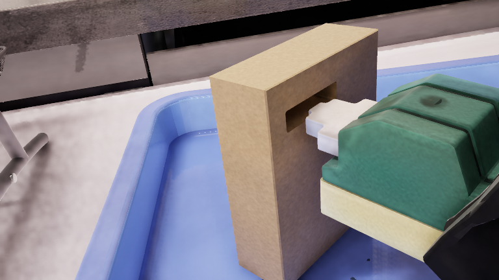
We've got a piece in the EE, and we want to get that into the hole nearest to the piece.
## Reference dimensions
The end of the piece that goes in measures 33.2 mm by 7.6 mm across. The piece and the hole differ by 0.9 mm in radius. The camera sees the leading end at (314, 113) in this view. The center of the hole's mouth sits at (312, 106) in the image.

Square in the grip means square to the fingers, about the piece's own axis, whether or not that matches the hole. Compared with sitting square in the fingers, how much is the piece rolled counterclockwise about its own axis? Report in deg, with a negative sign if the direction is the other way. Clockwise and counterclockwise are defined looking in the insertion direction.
0

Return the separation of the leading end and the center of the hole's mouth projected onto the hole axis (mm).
1.3

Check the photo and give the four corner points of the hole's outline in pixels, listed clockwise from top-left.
(285, 112), (336, 80), (336, 100), (286, 133)

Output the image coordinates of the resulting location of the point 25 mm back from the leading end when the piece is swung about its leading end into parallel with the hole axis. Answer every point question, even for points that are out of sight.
(369, 128)

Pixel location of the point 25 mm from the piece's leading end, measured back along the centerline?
(368, 131)

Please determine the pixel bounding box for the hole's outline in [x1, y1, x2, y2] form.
[285, 80, 336, 133]

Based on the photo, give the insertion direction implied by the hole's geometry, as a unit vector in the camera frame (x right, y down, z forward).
[-0.73, -0.26, 0.63]

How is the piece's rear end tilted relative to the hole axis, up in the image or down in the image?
Down

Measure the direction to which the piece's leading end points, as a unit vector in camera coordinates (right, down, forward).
[-0.72, -0.30, 0.62]

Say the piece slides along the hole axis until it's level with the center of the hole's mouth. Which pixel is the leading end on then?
(311, 113)

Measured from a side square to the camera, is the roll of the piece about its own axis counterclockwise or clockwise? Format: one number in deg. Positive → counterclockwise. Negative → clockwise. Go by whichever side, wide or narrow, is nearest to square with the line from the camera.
34

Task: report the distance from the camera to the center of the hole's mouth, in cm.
19.0 cm
